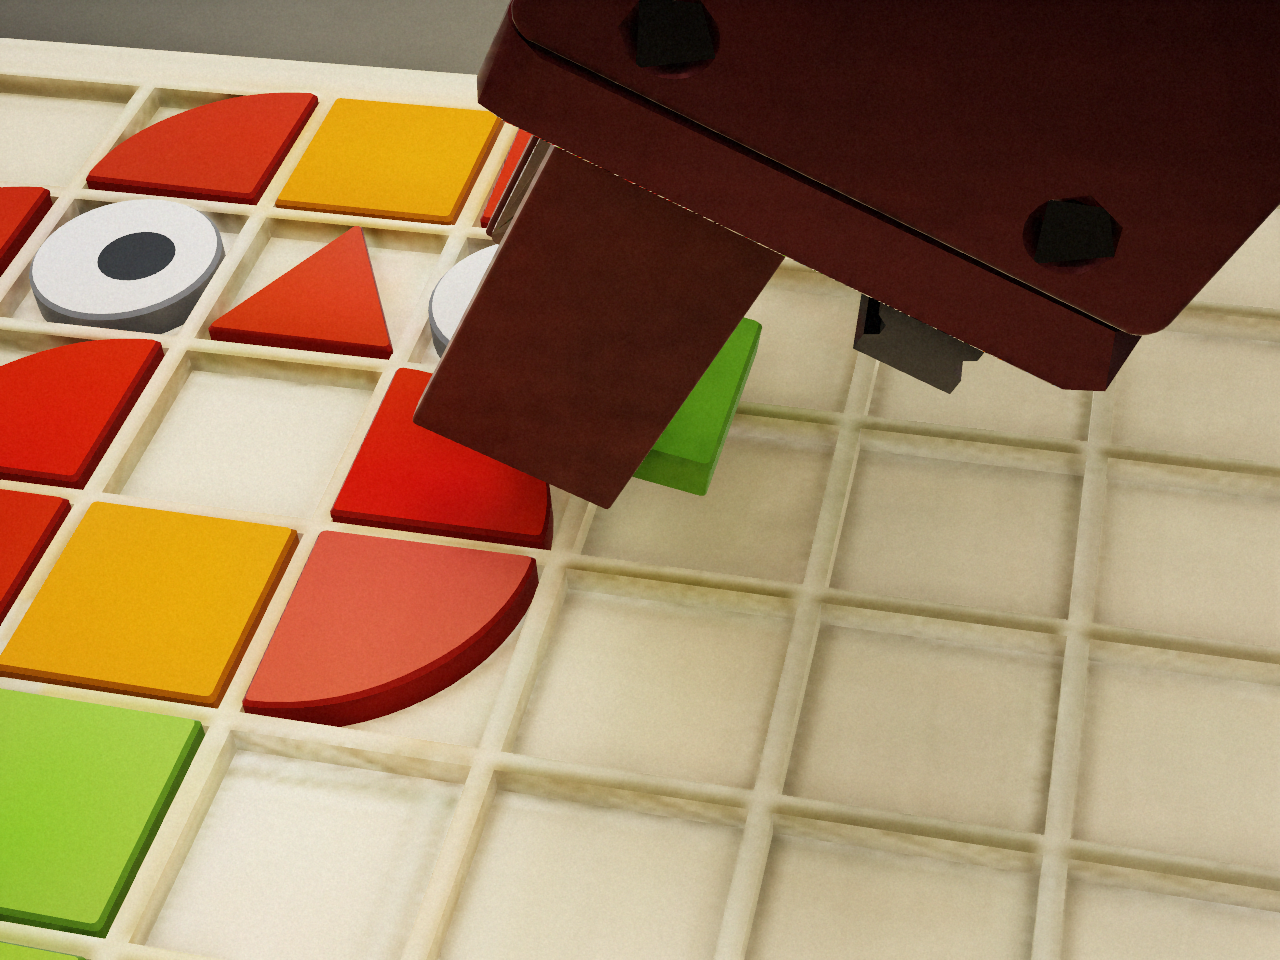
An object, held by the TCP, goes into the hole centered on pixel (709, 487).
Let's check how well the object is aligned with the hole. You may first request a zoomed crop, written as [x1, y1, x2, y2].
[300, 60, 1080, 840]
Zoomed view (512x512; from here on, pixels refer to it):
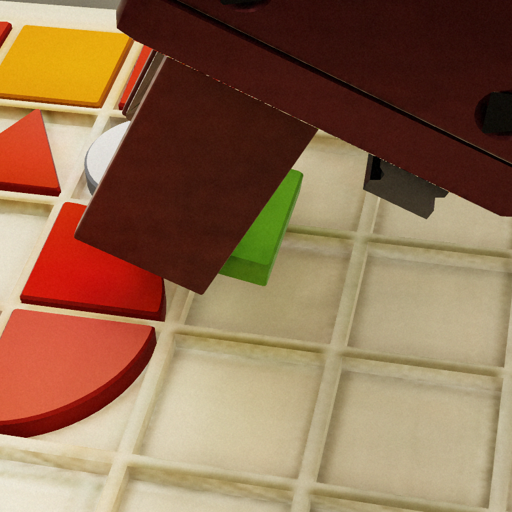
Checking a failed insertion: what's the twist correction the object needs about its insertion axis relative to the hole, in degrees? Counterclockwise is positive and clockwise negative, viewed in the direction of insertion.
2°
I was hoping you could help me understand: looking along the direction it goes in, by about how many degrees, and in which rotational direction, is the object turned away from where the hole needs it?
2° clockwise
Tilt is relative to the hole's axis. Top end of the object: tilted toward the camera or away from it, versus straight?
Toward
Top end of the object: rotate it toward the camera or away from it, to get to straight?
Away
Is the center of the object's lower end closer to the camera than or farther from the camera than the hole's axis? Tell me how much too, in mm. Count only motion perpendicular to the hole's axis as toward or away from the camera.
6.4 mm farther
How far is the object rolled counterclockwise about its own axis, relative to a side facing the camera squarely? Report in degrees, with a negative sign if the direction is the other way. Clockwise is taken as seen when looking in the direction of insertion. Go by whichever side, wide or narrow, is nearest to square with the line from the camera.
-10
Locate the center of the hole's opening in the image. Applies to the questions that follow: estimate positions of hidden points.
(268, 280)
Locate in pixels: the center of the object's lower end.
(212, 216)
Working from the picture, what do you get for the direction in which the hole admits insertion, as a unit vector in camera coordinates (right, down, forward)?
[0.05, 0.71, 0.71]
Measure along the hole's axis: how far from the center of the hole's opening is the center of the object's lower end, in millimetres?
10.4 mm
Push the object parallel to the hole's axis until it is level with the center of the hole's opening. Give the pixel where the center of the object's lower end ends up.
(216, 258)
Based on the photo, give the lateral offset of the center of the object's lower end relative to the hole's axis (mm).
11.3
